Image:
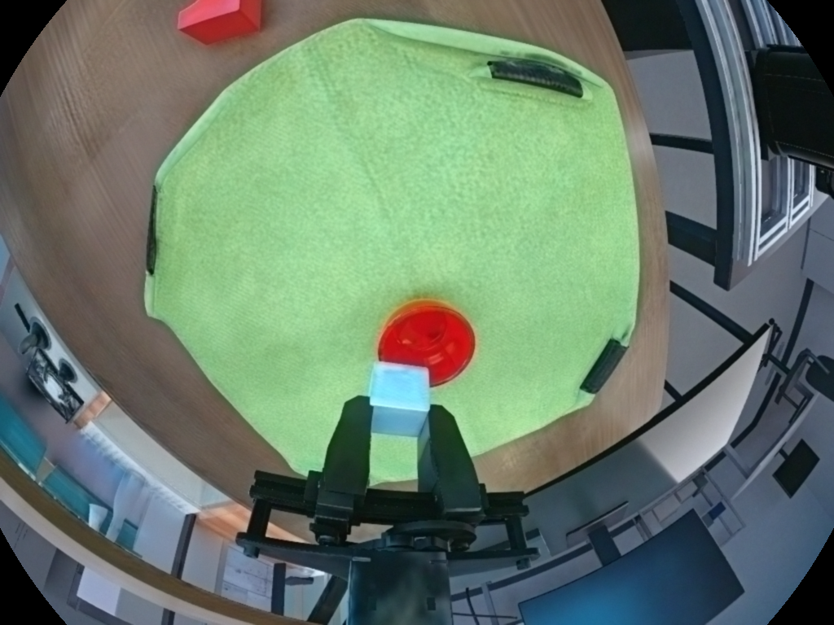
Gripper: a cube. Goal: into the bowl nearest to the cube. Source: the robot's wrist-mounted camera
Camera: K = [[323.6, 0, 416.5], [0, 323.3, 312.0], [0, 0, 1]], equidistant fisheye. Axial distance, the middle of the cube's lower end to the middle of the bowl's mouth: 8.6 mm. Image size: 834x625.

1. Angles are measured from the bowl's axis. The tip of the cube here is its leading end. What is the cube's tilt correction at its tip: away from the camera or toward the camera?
The tip needs 10° away from the camera.
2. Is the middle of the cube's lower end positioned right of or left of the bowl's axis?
left
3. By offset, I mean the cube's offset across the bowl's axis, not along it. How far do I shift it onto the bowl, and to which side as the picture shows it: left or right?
17 mm to the right
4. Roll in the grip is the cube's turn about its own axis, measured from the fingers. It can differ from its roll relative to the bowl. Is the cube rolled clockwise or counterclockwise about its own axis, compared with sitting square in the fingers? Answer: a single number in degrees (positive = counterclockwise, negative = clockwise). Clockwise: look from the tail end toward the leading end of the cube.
-1
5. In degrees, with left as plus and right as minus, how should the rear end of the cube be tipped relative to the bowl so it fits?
-10°
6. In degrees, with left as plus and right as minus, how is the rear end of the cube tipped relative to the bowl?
+10°
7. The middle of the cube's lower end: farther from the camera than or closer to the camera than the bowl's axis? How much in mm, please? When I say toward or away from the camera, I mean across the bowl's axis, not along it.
farther, 6 mm
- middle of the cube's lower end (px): (397, 379)
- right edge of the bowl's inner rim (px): (470, 341)
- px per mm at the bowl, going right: 2.1
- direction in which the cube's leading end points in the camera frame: [-0.01, -0.64, 0.77]
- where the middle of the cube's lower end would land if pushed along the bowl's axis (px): (395, 368)
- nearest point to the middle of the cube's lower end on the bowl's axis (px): (431, 362)
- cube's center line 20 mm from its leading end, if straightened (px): (402, 409)
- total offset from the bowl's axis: 18 mm
